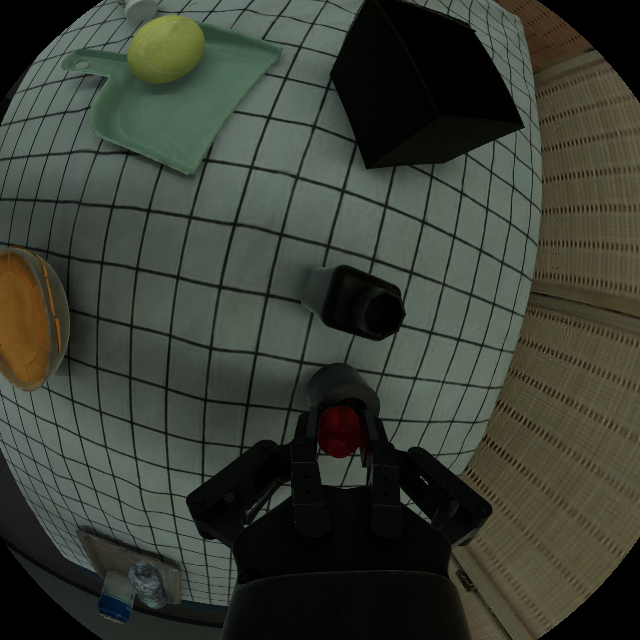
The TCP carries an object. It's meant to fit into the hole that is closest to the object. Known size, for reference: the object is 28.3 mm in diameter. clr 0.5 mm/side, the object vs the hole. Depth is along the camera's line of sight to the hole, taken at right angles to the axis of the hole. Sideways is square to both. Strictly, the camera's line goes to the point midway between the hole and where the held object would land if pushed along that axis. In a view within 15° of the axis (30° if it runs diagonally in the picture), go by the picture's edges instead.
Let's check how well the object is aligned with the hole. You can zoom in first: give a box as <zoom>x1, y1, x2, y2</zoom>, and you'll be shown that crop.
<zoom>260, 360, 380, 480</zoom>
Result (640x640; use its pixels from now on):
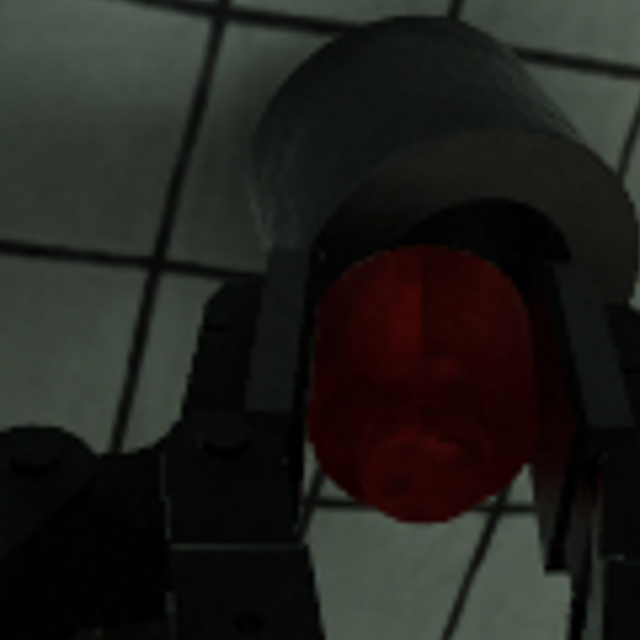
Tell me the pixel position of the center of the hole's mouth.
(473, 289)
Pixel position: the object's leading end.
(421, 330)
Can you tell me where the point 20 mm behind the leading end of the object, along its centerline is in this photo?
(424, 428)
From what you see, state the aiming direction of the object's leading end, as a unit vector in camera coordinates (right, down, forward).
[0.04, -0.26, 0.96]
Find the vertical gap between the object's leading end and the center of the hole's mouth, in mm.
9.9 mm
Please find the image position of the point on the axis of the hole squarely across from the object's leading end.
(495, 327)
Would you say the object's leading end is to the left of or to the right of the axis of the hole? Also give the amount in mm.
Left, 8.8 mm
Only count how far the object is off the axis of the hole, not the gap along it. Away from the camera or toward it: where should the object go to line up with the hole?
Away from it
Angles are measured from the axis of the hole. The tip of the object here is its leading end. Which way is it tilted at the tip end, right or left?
right
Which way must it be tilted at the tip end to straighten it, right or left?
left
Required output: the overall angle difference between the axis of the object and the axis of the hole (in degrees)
14°
